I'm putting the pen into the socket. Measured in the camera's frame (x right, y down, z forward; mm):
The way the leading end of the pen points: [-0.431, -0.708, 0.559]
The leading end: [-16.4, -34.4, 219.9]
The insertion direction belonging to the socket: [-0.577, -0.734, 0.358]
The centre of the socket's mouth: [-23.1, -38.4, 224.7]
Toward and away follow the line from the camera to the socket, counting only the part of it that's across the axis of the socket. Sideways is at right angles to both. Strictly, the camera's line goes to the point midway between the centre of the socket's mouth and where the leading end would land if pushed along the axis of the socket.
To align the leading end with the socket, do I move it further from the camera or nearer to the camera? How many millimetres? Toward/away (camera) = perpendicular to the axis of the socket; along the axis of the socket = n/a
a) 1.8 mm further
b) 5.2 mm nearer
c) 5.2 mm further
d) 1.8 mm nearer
a

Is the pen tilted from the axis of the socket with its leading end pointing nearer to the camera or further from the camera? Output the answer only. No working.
further

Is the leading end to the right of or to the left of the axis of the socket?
right

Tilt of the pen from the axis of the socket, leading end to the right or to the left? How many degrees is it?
5° right
